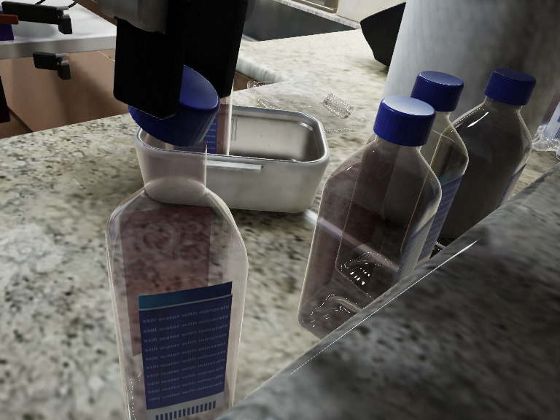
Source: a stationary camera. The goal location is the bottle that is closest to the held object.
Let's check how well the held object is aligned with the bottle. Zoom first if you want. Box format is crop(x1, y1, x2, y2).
crop(70, 40, 230, 200)
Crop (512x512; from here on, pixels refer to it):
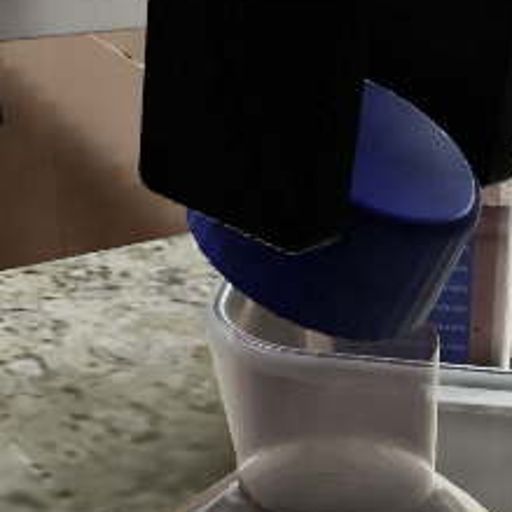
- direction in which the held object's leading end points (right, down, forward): [-0.52, 0.64, 0.57]
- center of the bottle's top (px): [335, 334]
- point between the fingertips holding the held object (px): [340, 183]
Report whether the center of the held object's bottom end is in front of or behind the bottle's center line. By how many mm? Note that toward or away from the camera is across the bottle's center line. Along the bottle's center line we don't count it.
behind, 1.2 mm
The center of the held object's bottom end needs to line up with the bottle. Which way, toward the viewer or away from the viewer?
toward
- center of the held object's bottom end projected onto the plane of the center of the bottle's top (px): [315, 329]
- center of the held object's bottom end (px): [313, 250]
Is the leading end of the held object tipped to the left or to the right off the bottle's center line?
left
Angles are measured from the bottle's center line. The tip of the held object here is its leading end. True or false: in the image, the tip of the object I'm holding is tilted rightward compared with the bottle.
False
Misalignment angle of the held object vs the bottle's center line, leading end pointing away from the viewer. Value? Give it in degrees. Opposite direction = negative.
11
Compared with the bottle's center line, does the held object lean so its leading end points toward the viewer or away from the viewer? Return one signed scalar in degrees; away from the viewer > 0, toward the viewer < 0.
11
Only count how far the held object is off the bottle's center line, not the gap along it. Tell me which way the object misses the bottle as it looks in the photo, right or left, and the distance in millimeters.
Left, 2.4 millimeters
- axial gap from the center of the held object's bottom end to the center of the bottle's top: 10.6 mm
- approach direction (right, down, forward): [-0.12, 0.82, 0.57]
